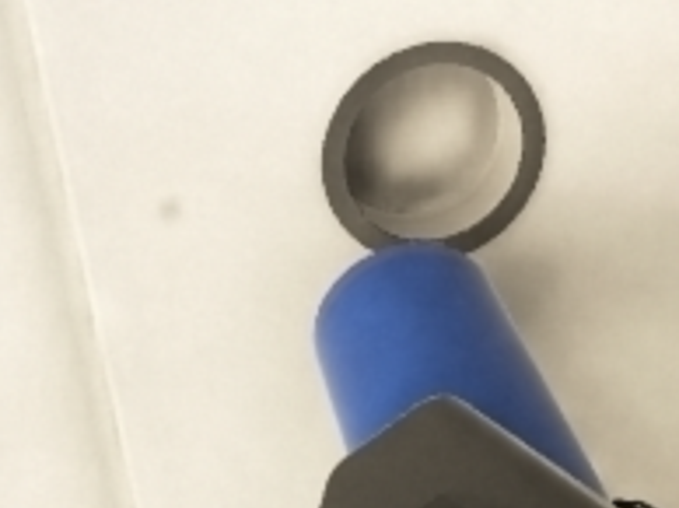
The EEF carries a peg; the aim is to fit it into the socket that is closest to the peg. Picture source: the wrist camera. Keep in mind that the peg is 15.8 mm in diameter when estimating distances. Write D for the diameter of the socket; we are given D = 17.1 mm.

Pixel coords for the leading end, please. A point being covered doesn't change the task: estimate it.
(406, 324)

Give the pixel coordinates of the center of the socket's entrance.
(436, 154)

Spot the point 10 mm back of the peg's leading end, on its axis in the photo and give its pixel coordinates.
(433, 389)

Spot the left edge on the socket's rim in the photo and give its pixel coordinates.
(343, 165)

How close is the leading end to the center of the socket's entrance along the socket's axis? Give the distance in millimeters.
13.8 mm

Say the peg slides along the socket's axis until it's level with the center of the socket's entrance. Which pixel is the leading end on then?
(363, 260)

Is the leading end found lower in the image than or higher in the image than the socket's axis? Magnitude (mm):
Lower, 9.4 mm

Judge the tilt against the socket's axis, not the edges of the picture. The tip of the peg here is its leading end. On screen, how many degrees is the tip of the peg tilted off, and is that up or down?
4°, up

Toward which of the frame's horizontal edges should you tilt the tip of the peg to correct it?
Toward the bottom edge

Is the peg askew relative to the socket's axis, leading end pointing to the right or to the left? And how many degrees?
Right, 4°

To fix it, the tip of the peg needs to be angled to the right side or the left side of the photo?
It needs to be angled to the left side.
